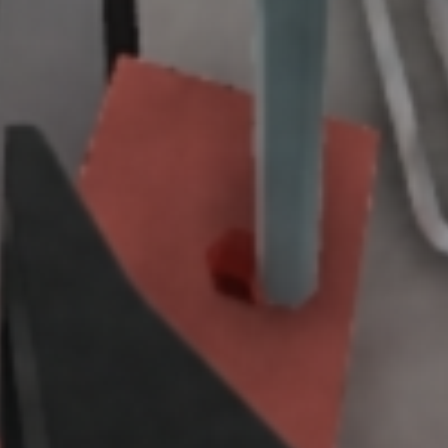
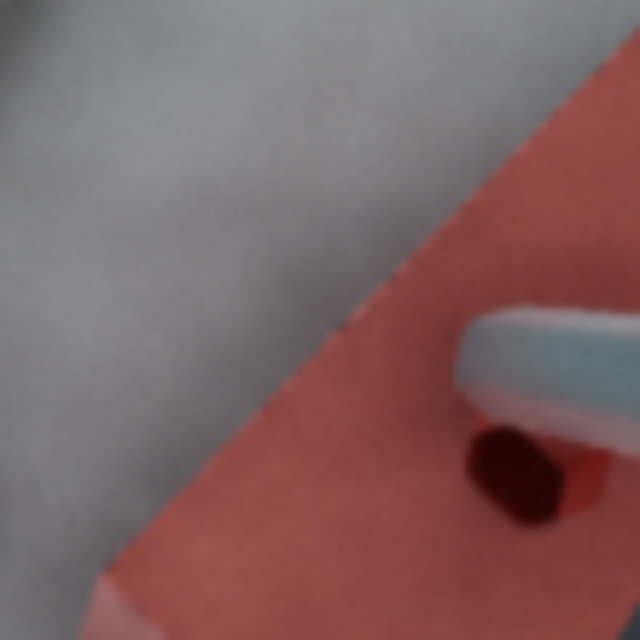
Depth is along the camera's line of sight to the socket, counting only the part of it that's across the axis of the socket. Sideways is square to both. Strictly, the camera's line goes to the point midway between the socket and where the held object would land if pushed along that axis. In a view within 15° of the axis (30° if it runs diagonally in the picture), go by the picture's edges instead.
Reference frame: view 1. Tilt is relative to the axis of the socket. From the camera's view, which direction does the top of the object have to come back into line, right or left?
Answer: Right

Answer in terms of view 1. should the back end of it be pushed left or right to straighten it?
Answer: right

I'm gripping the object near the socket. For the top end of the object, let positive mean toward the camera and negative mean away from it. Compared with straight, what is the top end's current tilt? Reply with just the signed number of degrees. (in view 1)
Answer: -5.6

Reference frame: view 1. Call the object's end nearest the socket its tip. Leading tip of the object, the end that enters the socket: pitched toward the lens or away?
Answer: Toward the lens

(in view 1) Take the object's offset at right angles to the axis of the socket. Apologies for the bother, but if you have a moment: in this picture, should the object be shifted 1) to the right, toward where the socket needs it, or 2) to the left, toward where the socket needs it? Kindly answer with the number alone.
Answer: 2

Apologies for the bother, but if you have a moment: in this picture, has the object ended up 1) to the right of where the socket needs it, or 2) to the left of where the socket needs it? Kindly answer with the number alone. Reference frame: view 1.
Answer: 1

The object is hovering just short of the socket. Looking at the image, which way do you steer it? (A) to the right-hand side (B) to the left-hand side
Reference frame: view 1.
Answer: B
